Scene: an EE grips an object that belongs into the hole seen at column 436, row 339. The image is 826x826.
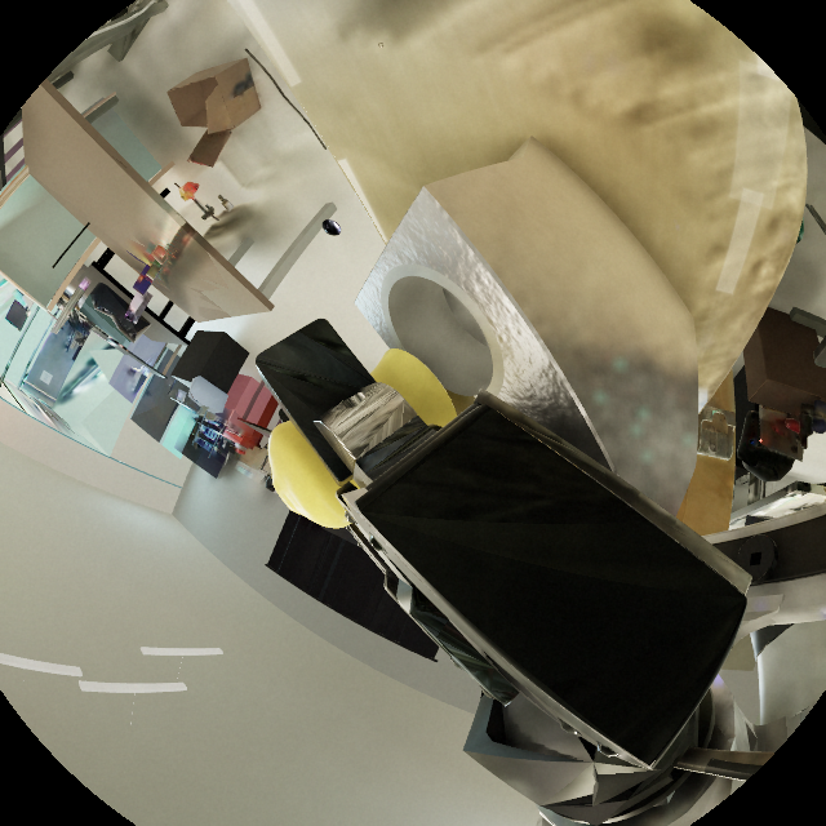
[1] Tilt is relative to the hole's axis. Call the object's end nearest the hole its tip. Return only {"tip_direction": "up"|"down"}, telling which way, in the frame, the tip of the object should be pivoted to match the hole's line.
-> {"tip_direction": "up"}

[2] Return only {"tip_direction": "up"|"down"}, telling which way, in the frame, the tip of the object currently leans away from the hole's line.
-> {"tip_direction": "down"}

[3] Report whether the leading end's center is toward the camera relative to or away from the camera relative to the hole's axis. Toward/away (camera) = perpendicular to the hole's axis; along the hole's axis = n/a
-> Away

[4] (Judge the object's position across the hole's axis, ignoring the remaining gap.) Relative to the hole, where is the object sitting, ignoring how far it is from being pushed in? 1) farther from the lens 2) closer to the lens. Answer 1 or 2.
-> 1
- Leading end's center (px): (419, 397)
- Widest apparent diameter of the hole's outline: 140 px
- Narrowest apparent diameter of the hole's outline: 75 px
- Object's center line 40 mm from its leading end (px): (309, 477)
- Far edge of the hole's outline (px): (413, 361)
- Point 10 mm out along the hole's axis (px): (407, 361)
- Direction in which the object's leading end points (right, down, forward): [0.75, -0.55, 0.37]
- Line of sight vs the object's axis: 66 degrees
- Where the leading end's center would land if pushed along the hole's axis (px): (429, 388)
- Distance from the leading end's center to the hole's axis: 23.3 mm
